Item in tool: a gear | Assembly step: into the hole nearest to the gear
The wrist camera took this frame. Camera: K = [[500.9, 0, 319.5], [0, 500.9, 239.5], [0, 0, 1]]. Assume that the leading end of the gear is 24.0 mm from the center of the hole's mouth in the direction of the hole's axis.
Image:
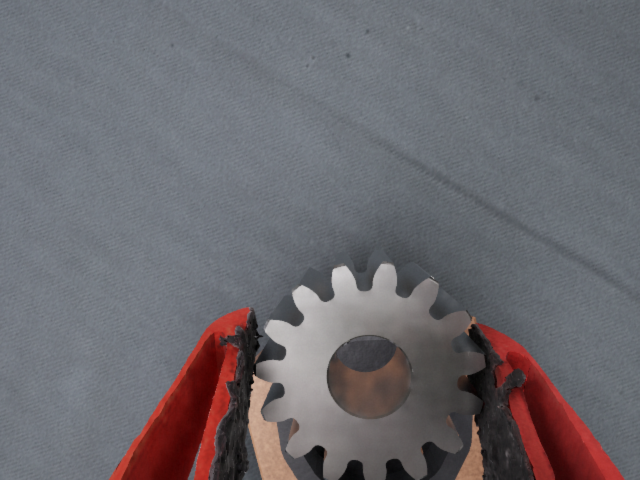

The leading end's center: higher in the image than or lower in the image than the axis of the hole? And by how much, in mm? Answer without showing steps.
Higher, 26.1 mm
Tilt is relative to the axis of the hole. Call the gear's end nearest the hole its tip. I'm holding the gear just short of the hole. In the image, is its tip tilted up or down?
Up
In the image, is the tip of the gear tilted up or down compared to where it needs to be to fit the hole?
up
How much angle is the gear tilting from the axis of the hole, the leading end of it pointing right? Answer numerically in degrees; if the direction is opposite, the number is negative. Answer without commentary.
1.4
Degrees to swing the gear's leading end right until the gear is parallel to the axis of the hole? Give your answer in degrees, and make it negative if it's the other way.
-1.4
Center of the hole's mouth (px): (374, 419)
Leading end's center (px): (364, 339)
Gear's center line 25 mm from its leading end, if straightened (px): (372, 363)
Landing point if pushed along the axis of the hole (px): (359, 325)
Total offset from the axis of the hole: 26.4 mm
